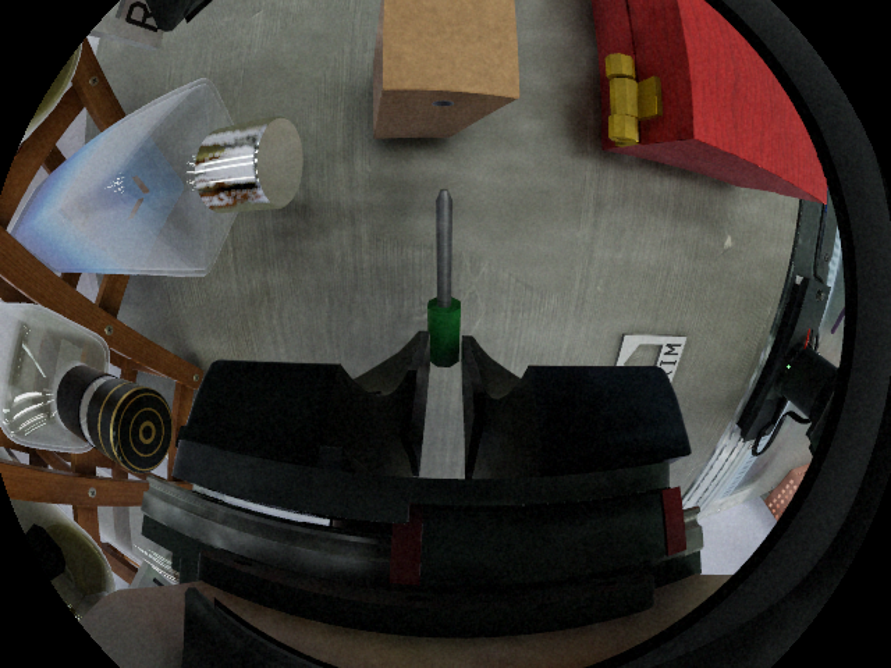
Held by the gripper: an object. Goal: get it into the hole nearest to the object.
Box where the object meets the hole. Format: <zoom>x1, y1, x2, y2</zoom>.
<zoom>330, 70, 530, 270</zoom>
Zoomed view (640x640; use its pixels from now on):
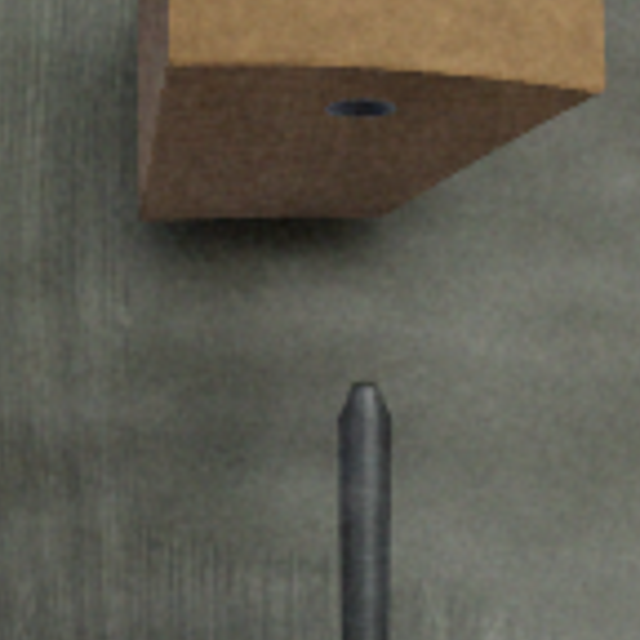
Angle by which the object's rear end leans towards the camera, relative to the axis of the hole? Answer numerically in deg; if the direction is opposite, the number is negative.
-12
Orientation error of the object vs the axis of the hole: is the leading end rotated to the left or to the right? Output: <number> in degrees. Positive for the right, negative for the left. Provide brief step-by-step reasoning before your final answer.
Leading end at [365, 383]
20 mm back along its center line: [364, 547]
If it were straight, that would be at [367, 556]
The difference has a component of 2.7 px to the left
At about 8.6 px/mm, that's 2.7 / 8.6 = 0.3 mm
Its rear end leans asin(0.3 / 20) = 1° that way, so its leading end points to the right
Answer: 1
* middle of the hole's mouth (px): [361, 108]
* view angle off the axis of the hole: 74°
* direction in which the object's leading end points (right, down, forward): [0.00, -0.80, -0.60]
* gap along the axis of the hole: 32.2 mm
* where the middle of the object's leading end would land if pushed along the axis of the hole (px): [360, 109]
